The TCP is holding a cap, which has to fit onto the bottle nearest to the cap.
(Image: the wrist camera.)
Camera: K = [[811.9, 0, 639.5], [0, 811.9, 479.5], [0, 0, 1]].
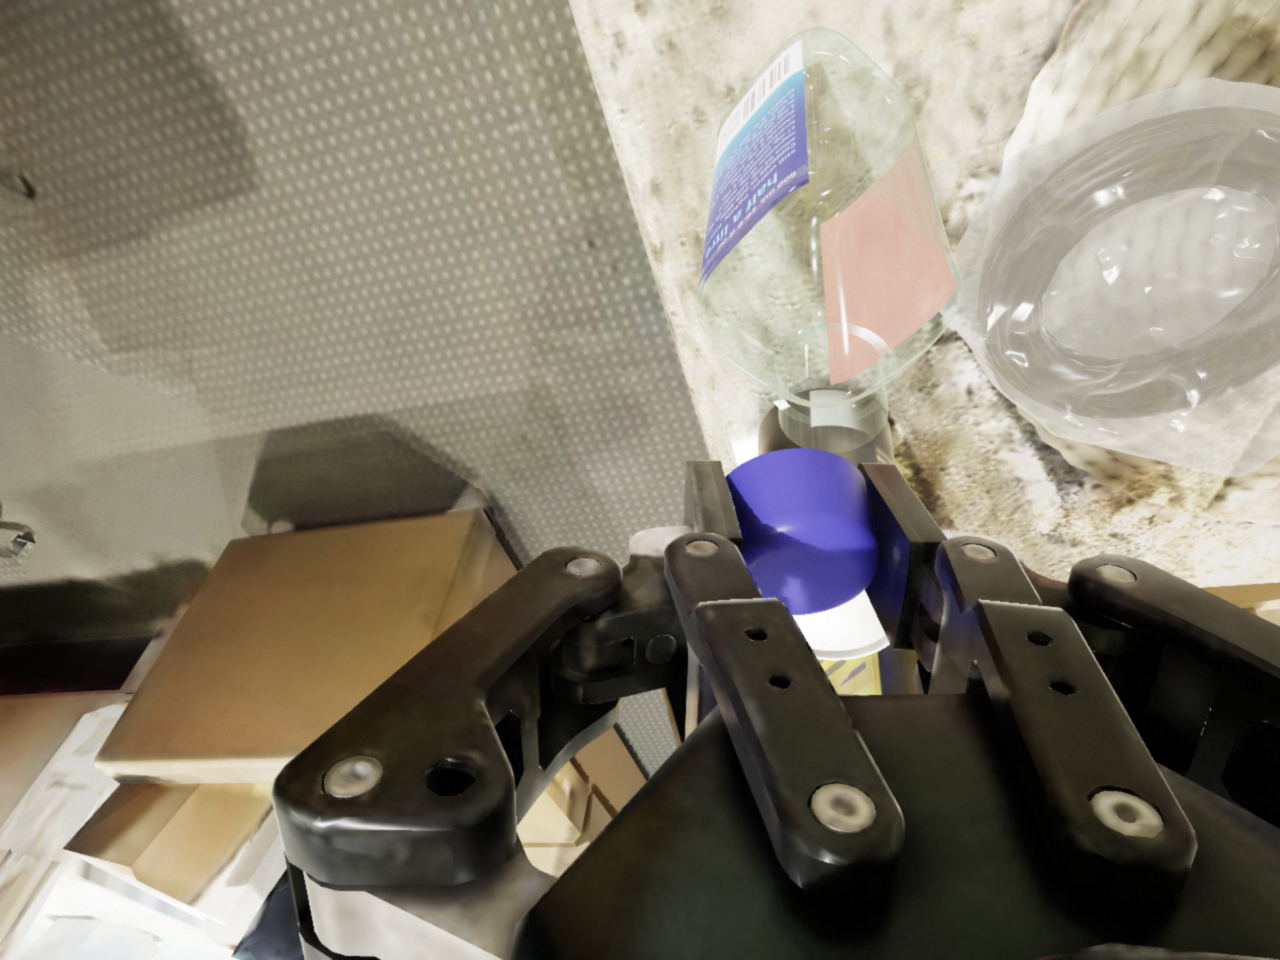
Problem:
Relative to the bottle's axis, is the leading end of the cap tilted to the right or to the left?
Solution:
Left
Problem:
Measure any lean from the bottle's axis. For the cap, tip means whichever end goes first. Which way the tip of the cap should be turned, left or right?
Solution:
It should be turned to the right.
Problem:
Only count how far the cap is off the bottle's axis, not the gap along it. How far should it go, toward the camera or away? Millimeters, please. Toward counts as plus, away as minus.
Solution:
-6.5 mm
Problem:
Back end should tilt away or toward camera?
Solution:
toward
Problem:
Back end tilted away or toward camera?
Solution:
away
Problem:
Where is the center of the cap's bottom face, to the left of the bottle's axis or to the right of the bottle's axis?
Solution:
Left
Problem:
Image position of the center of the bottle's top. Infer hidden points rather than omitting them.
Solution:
(832, 414)
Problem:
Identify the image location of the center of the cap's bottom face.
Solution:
(789, 500)
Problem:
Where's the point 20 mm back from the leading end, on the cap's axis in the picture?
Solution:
(801, 580)
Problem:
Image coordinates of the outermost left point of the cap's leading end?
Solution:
(713, 508)
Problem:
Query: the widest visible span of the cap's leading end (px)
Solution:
154 px
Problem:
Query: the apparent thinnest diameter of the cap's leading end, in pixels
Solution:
98 px
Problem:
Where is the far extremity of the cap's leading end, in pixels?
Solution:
(792, 545)
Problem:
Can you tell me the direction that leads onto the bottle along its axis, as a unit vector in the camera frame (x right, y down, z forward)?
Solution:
[0.12, -0.71, 0.69]
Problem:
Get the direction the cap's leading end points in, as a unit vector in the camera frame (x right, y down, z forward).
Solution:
[0.00, -0.74, 0.67]
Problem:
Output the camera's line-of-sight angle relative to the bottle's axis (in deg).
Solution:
41 degrees
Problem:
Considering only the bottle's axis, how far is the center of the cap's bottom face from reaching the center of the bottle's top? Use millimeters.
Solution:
33.5 mm
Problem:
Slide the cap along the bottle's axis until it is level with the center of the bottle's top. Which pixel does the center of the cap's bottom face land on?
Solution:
(788, 396)
